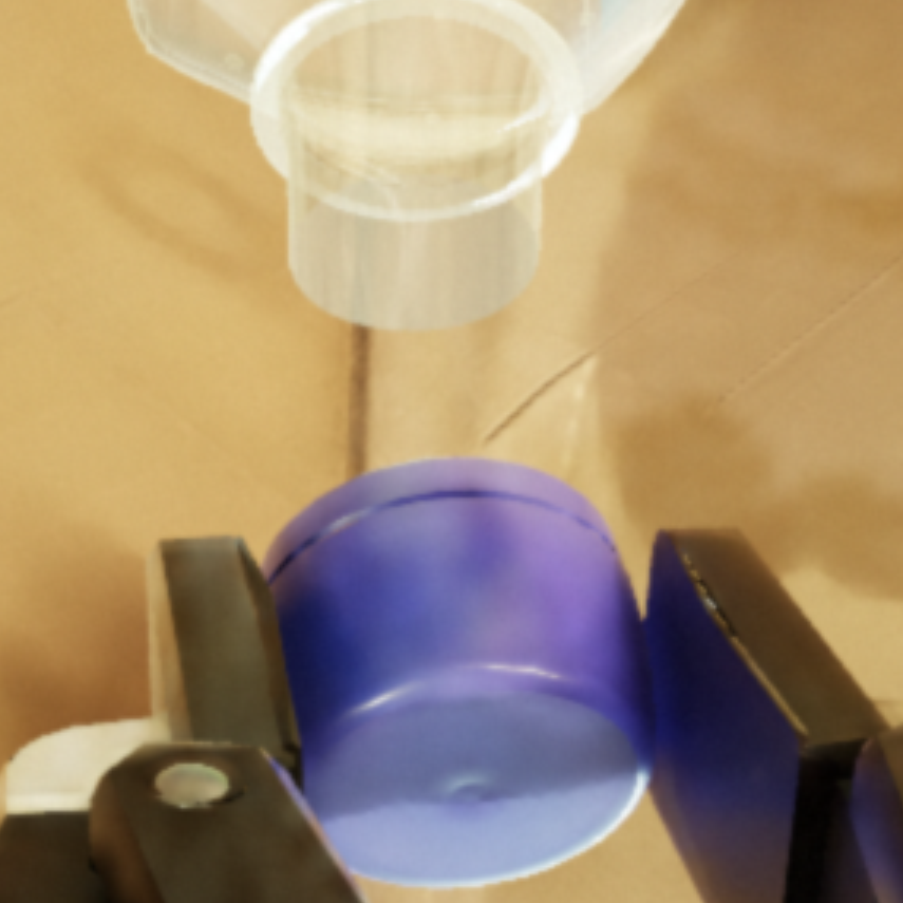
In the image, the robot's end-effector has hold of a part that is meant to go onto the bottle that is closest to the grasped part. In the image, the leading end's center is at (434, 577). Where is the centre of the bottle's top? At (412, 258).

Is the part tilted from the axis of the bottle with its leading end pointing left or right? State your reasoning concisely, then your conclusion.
Leading end at (434, 577)
20 mm back along its center line: (466, 775)
If it were straight, that would be at (433, 797)
The difference has a component of 32.9 px right
At about 13.11 px/mm, that's 32.9 / 13.11 = 2.5 mm
Its back end leans asin(2.5 / 20) = 7° that way, so its leading end points left
=> Left
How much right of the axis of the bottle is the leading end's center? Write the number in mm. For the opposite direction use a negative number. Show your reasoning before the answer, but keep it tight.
Leading end at (434, 577), bottle at (412, 258)
Gap along the axis ≈ 36.9 mm
Pushed straight on, it lands at (435, 230)
Its miss has a component of 22.1 px right
Scale that way ≈ 10.95 px/mm
Offset = 22.1 / 10.95 = 2.0 mm
=> 2.0
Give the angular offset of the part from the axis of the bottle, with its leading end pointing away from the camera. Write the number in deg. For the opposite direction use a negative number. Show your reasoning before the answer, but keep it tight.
If it were straight, the part would be seen about 59° from end-on
It's seen about 50° from end-on
Its back end leans 59 - 50 = 9° towards the camera, so its leading end points away from the camera
=> 9
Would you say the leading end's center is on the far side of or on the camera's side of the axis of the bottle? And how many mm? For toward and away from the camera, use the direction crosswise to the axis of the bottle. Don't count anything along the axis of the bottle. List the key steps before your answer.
Leading end at (434, 577), bottle at (412, 258)
Gap along the axis ≈ 36.9 mm
Pushed straight on, it lands at (435, 230)
Its miss has a component of 27.4 px towards the camera
Scale that way ≈ 7.09 px/mm
Offset = 27.4 / 7.09 = 3.9 mm
=> 3.9 mm to the camera's side
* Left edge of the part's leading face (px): (252, 593)
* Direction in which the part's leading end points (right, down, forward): [-0.06, -0.75, 0.66]
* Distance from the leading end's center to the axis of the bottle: 4.4 mm
